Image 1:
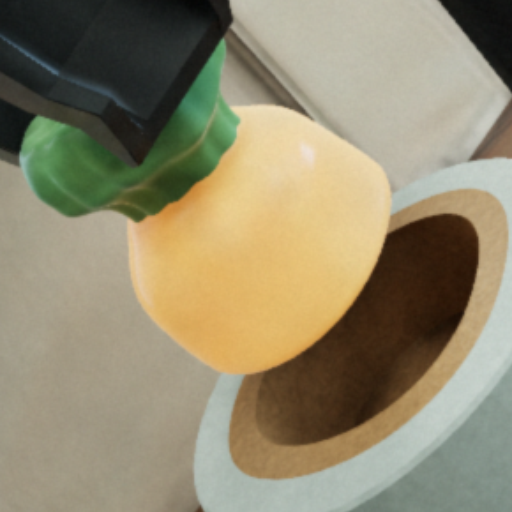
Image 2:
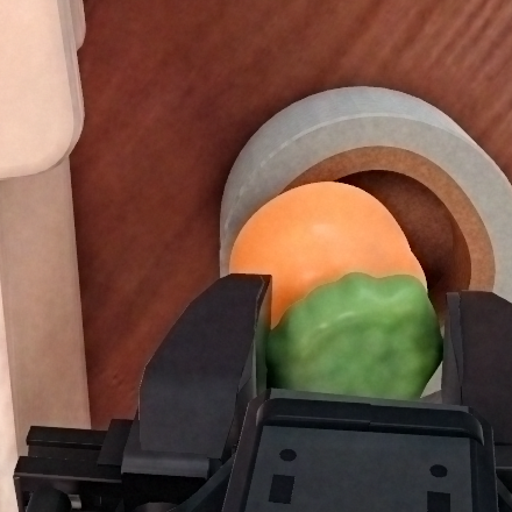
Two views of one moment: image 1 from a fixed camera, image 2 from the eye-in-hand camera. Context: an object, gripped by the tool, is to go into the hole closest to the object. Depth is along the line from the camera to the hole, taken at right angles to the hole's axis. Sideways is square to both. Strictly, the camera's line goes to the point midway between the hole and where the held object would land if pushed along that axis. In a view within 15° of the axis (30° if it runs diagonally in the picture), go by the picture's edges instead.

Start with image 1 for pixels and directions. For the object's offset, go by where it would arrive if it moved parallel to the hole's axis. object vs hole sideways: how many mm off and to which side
1.0 mm, left
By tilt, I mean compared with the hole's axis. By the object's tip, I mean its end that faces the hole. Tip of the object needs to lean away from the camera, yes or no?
No
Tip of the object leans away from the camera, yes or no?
Yes
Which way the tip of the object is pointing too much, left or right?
It points too much to the right.
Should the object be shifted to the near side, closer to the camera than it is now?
Yes
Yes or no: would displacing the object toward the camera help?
Yes
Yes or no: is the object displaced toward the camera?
No
